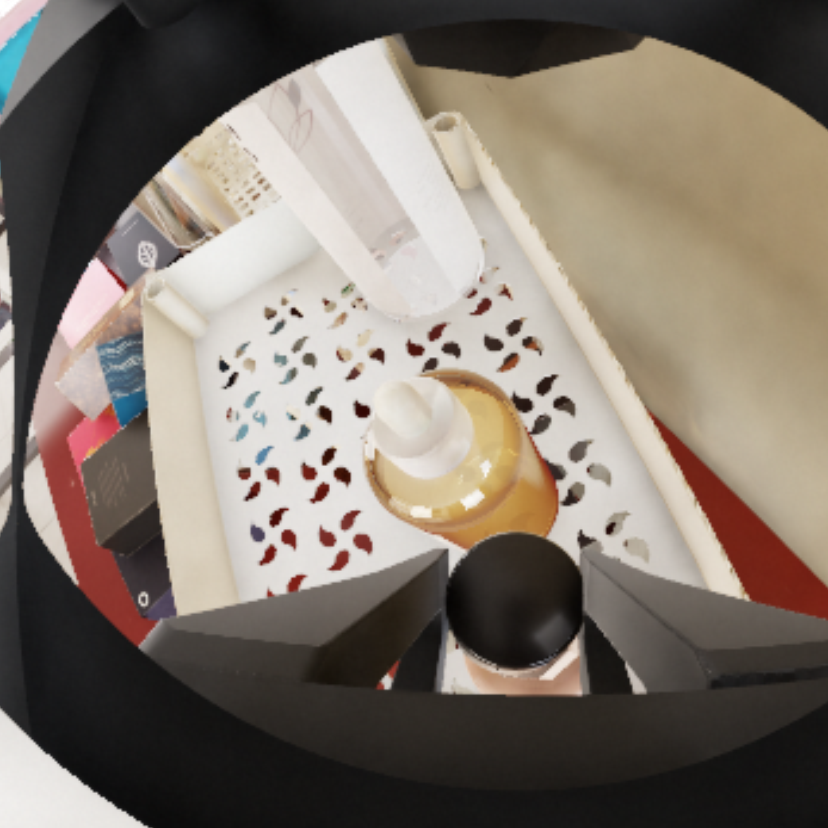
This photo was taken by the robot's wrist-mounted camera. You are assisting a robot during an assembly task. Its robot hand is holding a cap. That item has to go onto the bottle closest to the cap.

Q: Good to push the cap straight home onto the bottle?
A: Not yet. Tilt the cap's rear end 13 deg left, pivoting on its leading end. Shift the cap 1.6 mm right and 3.7 mm down in the image. Then slide it straight on.
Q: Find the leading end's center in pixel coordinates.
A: [511, 612]
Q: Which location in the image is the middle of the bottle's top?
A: [522, 631]
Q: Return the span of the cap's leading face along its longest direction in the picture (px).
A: 125 px
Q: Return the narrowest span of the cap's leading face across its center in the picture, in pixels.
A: 121 px
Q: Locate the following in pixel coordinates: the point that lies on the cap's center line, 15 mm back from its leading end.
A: [510, 603]
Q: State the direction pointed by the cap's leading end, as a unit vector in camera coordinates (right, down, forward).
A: [0.03, 0.41, 0.91]
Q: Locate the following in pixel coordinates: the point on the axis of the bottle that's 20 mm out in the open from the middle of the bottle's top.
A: [500, 623]
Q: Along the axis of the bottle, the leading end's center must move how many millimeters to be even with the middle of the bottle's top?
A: Can't tell exactly from nearly end-on: probably 0 to 7 mm. A side view would help.
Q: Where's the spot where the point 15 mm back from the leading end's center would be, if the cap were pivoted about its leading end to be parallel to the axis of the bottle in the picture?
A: [493, 604]
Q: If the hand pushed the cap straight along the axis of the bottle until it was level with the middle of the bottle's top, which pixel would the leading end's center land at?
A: [515, 614]
